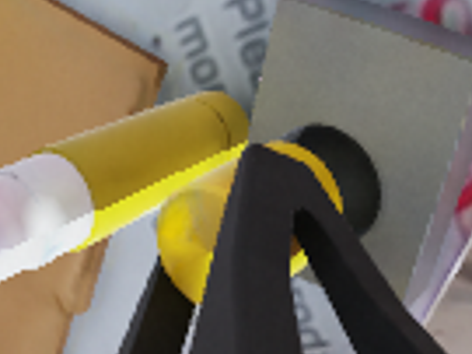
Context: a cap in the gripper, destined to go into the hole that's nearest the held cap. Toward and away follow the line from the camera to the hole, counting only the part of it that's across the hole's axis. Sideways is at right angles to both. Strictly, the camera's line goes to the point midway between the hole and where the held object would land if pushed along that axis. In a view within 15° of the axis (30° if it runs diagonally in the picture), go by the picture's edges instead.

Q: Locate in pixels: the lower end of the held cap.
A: (286, 201)

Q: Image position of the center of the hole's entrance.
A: (320, 187)

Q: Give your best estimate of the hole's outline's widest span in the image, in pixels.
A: 129 px

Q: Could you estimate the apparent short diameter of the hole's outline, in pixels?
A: 110 px

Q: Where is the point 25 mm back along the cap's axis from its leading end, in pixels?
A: (221, 244)

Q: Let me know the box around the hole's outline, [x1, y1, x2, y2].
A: [264, 124, 380, 248]

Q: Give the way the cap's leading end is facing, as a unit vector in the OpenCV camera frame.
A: [0.45, -0.37, 0.81]

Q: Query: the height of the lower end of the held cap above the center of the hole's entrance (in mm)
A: 25.1 mm

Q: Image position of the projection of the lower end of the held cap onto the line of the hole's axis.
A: (270, 220)

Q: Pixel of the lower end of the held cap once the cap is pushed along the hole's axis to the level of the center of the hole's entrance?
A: (335, 169)

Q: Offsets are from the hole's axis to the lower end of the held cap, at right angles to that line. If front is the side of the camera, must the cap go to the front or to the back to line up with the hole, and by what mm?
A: To the back, 6.2 mm.

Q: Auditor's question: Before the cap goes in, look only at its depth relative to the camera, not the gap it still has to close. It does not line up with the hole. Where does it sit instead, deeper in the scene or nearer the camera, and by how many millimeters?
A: Nearer the camera, 6.2 mm
